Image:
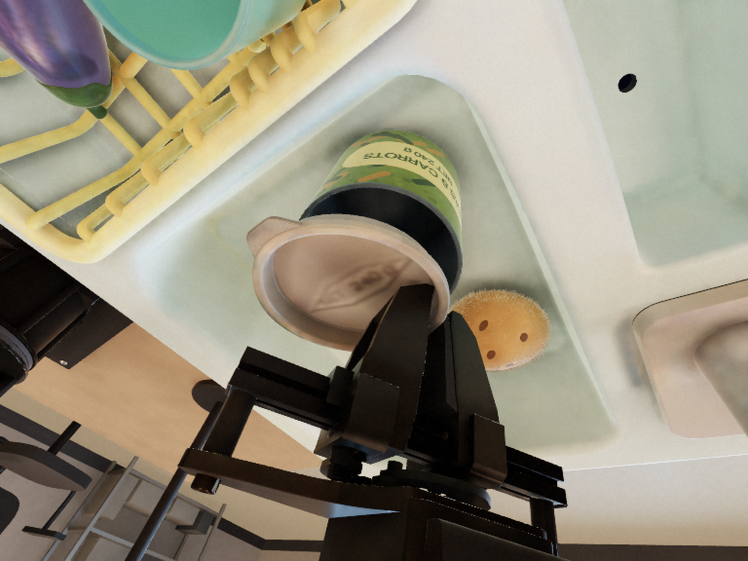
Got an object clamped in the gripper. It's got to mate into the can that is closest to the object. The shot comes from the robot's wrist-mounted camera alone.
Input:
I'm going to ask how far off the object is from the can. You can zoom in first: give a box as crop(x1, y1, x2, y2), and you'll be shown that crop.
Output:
crop(220, 110, 520, 410)
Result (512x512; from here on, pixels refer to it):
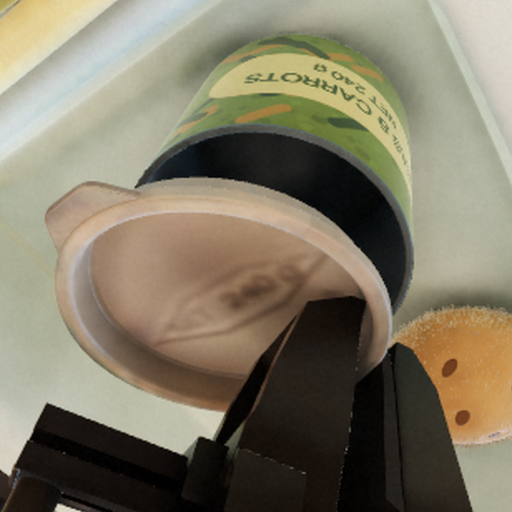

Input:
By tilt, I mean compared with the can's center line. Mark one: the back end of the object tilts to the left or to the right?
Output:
right

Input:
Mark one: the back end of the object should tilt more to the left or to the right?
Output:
left

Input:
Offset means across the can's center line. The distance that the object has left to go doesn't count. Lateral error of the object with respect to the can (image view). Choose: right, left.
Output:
Left

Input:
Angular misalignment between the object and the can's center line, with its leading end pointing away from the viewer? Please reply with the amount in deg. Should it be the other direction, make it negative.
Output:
-8

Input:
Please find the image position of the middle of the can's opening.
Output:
[264, 261]

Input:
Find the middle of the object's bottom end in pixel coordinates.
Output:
[227, 291]

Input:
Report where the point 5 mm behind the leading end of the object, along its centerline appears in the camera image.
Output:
[224, 311]

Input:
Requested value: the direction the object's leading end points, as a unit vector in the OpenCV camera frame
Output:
[0.10, -0.75, 0.66]

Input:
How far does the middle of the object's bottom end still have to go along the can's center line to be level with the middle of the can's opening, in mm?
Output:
12.4 mm

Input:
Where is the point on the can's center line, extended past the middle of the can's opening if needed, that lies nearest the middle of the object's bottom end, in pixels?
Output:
[254, 298]

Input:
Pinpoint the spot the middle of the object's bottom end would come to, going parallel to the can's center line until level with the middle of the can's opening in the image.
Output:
[240, 256]

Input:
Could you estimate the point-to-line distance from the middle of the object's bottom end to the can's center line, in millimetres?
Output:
5.5
